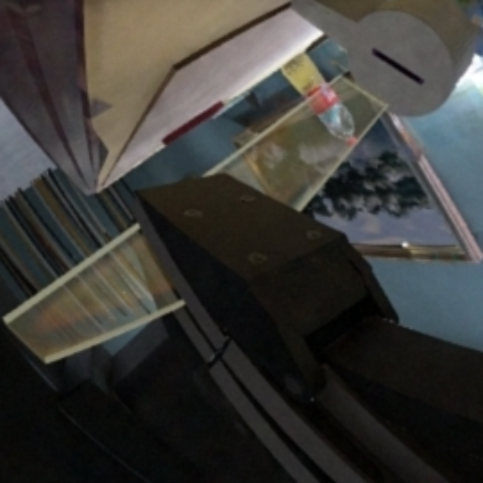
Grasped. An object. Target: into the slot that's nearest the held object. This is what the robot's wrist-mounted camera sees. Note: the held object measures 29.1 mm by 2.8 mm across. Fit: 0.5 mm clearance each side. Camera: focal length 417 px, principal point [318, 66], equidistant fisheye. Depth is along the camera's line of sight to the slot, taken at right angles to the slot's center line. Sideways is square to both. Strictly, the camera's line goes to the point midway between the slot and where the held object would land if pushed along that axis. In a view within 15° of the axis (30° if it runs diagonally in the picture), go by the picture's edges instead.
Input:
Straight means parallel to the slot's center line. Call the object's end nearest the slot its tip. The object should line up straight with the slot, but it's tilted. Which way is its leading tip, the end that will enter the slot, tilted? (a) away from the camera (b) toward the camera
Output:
a

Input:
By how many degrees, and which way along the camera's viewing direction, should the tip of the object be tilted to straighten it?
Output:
20° toward the camera

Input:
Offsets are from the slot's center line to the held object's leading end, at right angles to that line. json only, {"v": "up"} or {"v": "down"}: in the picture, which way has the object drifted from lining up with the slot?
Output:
{"v": "up"}

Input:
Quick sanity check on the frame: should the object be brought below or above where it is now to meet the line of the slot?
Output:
Below
